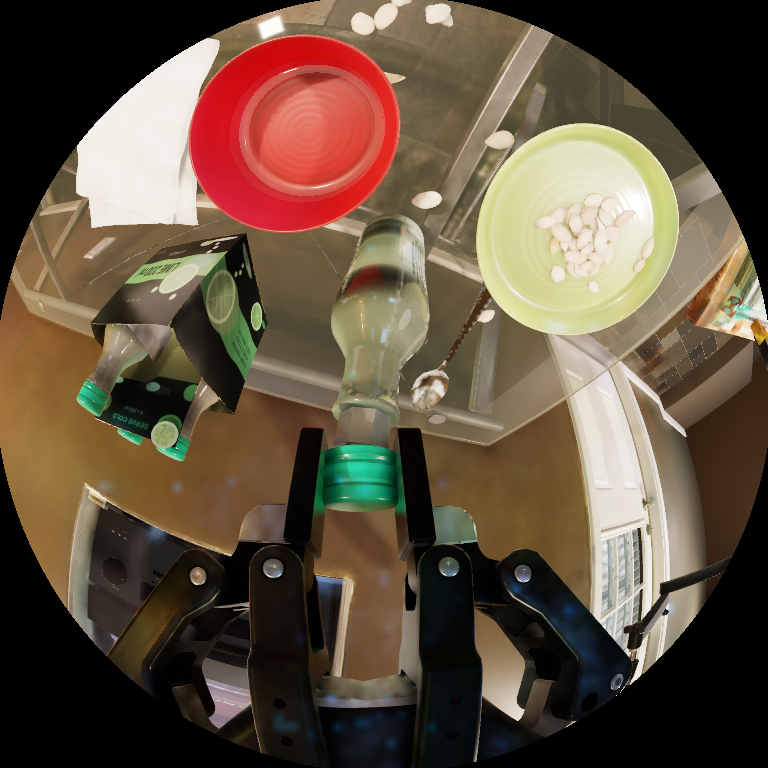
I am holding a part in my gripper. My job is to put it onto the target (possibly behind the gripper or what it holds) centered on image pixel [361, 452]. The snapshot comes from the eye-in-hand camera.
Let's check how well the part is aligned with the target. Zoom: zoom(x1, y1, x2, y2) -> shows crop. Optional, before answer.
zoom(310, 400, 450, 540)
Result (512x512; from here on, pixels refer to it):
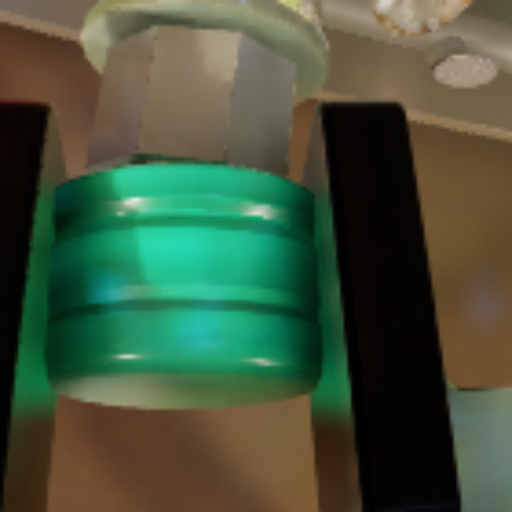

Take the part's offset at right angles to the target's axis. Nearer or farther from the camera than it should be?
nearer

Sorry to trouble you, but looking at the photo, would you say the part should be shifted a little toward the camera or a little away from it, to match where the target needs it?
away
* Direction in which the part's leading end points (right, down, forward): [-0.04, -0.82, 0.57]

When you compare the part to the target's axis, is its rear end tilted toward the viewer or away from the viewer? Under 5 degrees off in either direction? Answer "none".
none
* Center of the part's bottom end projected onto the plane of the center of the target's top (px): (186, 174)
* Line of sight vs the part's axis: 71 degrees
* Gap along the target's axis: 4 mm
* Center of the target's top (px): (187, 192)
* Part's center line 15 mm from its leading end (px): (183, 373)

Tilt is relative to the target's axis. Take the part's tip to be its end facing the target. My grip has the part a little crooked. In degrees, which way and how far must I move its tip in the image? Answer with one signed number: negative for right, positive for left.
-7°

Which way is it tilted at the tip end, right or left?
left
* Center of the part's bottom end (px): (181, 212)
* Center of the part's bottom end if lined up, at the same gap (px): (182, 228)
